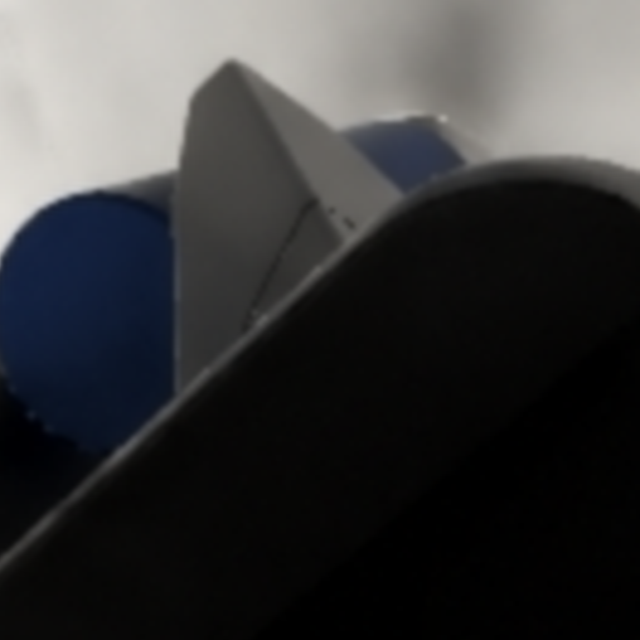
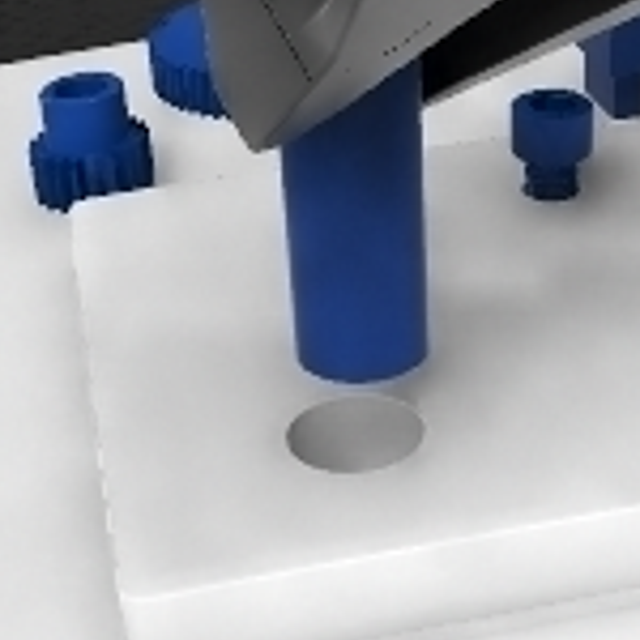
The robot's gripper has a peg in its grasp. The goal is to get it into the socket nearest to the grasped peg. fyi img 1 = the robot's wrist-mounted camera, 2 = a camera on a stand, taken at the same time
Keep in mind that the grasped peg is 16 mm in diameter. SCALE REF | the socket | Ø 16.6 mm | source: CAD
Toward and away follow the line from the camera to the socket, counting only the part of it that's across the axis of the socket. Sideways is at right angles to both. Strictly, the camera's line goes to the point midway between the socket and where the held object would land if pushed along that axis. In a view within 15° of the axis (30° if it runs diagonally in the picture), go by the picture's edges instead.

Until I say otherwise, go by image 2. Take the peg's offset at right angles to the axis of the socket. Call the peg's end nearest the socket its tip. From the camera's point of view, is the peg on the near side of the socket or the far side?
The far side.
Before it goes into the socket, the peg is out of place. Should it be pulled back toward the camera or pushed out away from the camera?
Pulled back
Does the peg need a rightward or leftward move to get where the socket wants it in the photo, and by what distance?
Leftward, 2 mm
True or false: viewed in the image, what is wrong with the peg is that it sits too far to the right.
True
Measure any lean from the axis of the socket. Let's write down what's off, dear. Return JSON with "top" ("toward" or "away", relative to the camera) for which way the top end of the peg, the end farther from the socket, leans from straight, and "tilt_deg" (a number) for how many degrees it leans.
{"top": "away", "tilt_deg": 4}
